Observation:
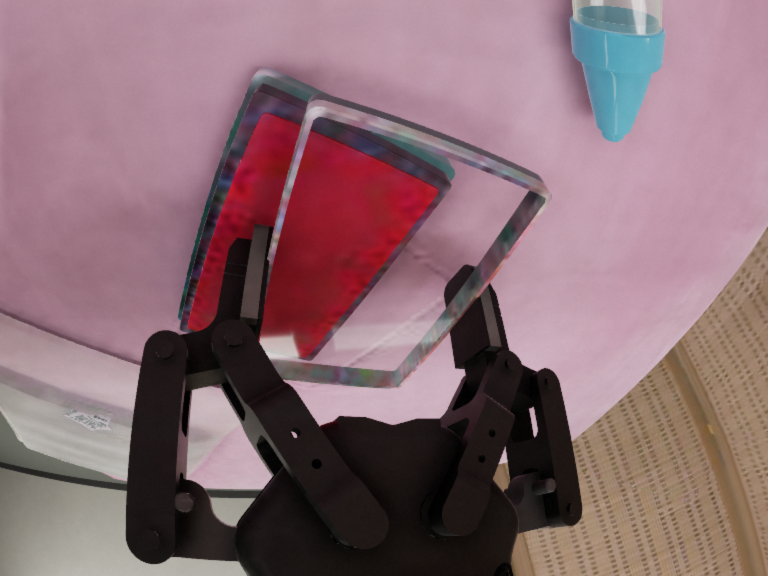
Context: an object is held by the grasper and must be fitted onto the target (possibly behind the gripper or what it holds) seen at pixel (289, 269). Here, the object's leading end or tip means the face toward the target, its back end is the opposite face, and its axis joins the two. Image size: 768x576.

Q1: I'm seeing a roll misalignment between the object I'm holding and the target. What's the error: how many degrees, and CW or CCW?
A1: 10° CCW
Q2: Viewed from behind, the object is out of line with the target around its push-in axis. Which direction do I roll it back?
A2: Clockwise
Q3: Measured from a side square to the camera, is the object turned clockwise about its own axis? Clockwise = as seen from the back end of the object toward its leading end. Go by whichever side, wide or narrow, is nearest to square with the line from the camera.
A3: Yes
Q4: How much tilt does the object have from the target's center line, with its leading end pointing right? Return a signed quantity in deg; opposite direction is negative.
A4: +1
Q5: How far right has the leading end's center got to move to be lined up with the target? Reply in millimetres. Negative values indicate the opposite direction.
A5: -30.5
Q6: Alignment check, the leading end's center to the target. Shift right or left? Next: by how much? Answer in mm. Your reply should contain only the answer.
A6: Left, 30.5 mm
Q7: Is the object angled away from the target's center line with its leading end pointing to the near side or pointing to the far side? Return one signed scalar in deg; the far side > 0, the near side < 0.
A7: 0
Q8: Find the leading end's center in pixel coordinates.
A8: (370, 282)
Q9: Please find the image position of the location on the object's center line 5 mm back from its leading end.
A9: (371, 292)
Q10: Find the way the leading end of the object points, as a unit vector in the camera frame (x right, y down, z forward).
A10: [-0.11, -0.75, 0.65]
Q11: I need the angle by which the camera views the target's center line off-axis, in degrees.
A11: 46°
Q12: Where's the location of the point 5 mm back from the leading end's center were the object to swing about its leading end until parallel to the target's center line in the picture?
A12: (371, 292)
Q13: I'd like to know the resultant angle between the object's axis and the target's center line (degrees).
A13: 1°
